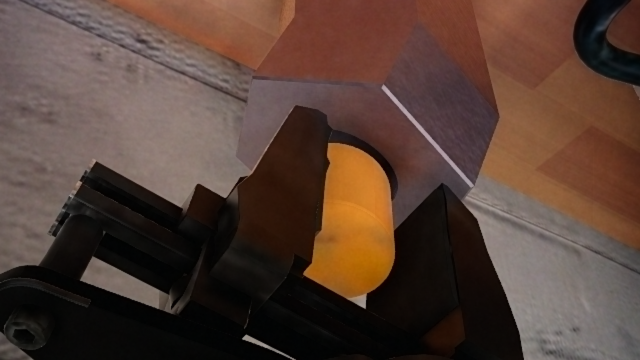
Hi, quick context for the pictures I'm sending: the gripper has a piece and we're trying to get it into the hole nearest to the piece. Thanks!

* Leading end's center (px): (333,189)
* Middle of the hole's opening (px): (343,170)
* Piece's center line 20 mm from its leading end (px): (330,241)
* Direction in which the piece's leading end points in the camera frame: [0.04, -0.55, 0.84]
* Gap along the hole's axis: 6 mm
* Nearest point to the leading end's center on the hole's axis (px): (333,189)
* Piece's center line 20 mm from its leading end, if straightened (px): (298,255)
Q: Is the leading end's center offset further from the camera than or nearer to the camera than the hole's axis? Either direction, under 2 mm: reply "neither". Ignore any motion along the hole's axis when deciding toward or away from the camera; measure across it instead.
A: neither
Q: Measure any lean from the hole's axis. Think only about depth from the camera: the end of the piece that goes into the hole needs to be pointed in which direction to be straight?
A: Toward the camera
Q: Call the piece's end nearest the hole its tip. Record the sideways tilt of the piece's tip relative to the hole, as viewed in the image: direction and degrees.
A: Left, 14°
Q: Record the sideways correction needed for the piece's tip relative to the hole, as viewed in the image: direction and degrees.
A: Right, 14°
